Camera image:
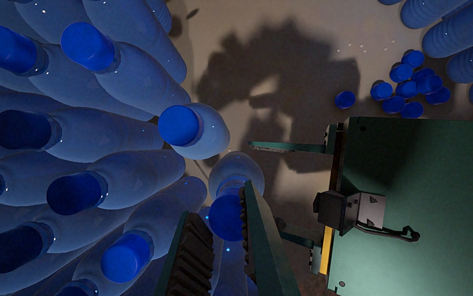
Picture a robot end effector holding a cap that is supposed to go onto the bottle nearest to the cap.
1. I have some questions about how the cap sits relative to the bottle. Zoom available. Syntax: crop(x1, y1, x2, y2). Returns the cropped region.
crop(180, 150, 280, 250)
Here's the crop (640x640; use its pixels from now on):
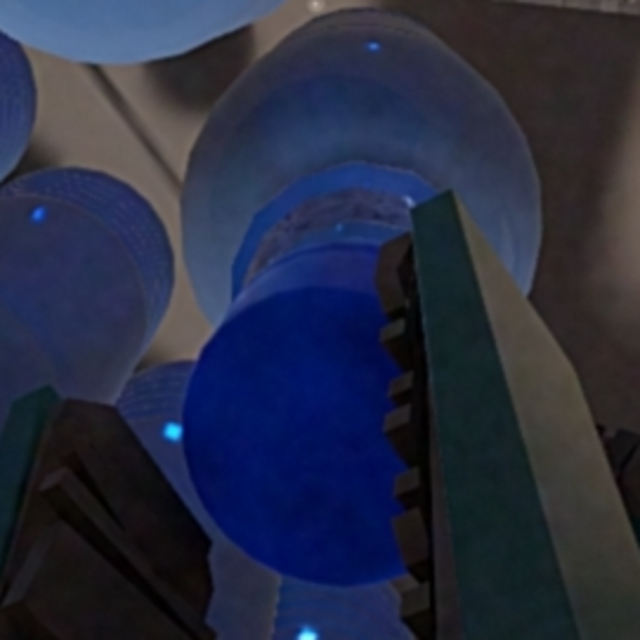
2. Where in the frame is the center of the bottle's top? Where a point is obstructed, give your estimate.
(359, 334)
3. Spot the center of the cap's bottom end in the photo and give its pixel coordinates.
(353, 380)
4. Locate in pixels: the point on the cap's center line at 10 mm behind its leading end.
(333, 427)
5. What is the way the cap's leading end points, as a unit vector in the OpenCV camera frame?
[0.18, -0.09, 0.98]
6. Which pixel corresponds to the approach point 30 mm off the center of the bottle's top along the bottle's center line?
(357, 454)
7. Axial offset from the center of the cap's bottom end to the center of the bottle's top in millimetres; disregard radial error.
6 mm
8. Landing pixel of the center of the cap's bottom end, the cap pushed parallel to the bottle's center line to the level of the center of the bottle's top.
(354, 362)
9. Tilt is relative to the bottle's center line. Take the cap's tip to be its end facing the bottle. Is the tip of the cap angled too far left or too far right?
Too far right
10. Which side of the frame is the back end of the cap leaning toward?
Left
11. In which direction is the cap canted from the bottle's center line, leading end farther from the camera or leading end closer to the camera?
Closer
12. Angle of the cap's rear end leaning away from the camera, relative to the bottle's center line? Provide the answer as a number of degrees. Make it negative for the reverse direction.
+4.8
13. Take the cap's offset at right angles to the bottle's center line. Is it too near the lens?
No
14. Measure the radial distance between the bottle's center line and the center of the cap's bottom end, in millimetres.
3 mm
